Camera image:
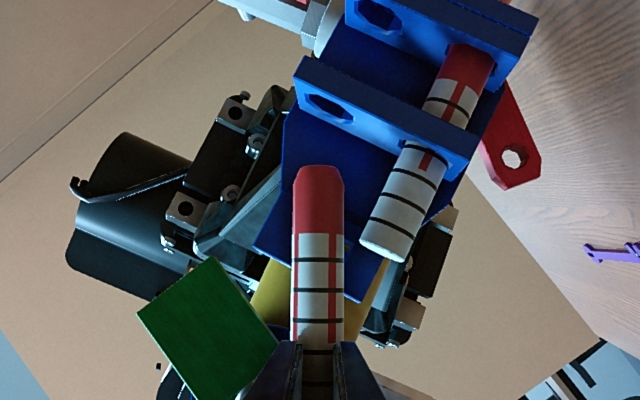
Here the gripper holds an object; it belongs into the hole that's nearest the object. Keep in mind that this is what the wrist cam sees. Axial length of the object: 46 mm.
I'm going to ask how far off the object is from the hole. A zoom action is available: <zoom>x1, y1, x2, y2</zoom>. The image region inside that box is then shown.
<zoom>70, 0, 420, 350</zoom>
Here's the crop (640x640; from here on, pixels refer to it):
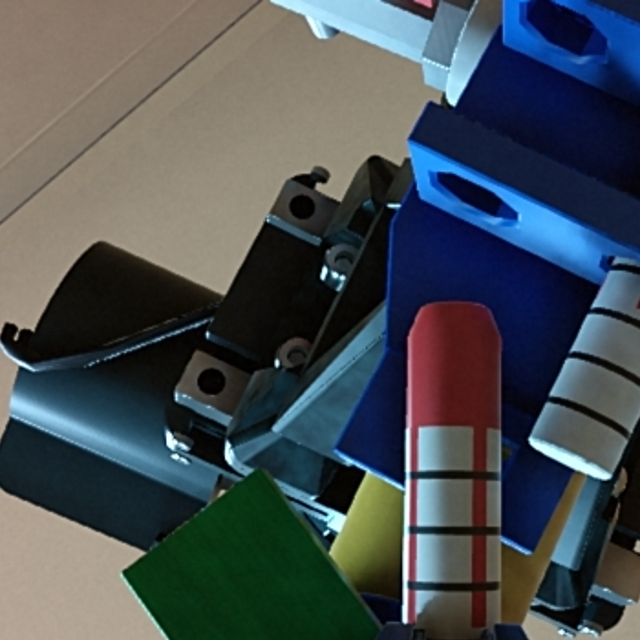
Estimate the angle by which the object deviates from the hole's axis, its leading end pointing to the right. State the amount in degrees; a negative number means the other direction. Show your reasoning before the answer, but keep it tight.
Leading end at x=455, y=307
30 mm back along its center line: x=451, y=623
If it were straight, that would be at x=312, y=589
The difference has a component of 139.3 px to the right
At about 10.69 px/mm, that's 139.3 / 10.69 = 13.0 mm
Its rear end leans asin(13.0 / 30) = 26° that way, so its leading end points to the left
Answer: -26
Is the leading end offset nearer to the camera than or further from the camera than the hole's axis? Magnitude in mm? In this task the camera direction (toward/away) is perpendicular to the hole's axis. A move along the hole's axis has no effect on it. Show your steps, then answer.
Leading end at x=455, y=307, hole at x=475, y=199
Gap along the axis ≈ 12.5 mm
Pushed straight in, it lands at x=511, y=196
Its miss has a component of 19.2 px nearer to the camera
Scale that way ≈ 2.82 px/mm
Offset = 19.2 / 2.82 = 6.8 mm
Answer: Nearer, 6.8 mm
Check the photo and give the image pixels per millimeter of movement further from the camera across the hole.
2.7
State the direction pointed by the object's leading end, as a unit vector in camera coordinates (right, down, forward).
[0.01, -0.99, 0.15]
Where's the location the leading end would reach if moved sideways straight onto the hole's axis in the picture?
x=421, y=304
